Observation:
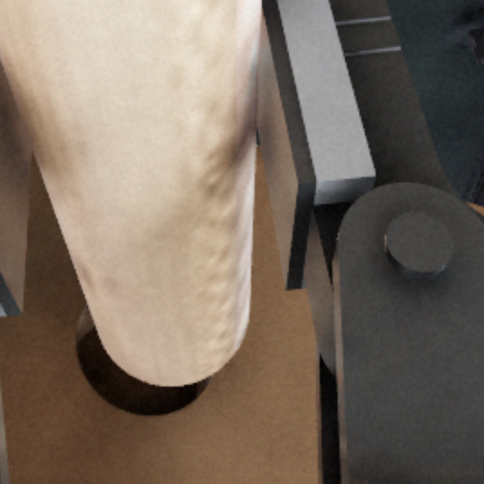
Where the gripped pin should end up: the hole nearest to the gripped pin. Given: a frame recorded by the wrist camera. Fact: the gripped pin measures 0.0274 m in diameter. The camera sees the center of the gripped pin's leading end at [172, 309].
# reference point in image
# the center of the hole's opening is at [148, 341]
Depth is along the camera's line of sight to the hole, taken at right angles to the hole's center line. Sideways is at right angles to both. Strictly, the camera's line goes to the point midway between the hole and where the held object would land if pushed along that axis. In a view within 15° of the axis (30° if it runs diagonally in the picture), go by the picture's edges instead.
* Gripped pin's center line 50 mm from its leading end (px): [151, 168]
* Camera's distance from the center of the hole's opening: 18.2 cm
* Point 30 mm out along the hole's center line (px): [174, 273]
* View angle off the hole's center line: 24°
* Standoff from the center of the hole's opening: 24.4 mm
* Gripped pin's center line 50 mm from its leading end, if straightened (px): [238, 152]
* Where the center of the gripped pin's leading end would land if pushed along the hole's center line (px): [150, 361]
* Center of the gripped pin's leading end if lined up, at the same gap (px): [169, 287]

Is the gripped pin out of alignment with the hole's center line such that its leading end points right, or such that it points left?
Right

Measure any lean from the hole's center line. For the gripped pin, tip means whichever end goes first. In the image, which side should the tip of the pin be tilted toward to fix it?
Left

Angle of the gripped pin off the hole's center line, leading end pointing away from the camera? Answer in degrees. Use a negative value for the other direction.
+8

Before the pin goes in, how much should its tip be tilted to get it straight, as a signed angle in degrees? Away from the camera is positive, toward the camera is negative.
-8°

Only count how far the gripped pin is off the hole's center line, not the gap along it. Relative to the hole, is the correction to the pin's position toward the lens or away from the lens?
Away from the lens

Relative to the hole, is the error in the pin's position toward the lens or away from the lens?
Toward the lens
